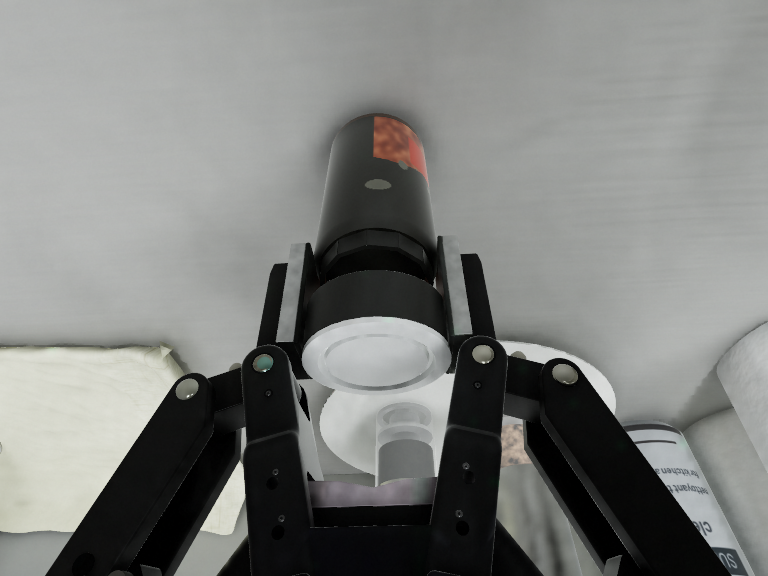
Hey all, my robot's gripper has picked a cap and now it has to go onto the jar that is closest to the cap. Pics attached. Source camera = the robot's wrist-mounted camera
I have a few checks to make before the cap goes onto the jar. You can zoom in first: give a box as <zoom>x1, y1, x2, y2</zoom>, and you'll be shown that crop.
<zoom>260, 180, 500, 420</zoom>
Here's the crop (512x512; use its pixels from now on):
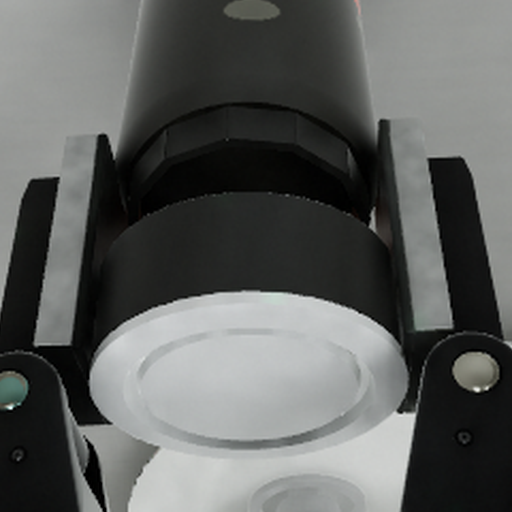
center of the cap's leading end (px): [248, 286]
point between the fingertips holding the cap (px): [248, 160]
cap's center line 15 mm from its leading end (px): [249, 381]
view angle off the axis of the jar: 45.4°
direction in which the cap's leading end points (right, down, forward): [-0.02, -0.79, 0.62]
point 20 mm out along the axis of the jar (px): [246, 341]
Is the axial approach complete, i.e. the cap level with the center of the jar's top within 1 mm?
no
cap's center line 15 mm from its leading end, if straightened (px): [247, 374]
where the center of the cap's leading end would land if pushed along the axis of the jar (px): [248, 241]
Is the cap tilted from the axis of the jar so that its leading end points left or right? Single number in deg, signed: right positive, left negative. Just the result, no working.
-0.9
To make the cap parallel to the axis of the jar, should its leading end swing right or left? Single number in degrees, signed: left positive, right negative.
-0.9
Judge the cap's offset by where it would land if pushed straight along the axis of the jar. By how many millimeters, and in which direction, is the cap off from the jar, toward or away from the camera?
2 mm away from the camera
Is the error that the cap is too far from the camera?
Yes
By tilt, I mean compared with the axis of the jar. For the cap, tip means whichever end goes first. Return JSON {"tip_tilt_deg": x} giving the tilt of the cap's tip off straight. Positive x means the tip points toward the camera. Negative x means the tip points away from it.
{"tip_tilt_deg": 6.5}
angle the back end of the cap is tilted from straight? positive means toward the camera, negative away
-6.5°
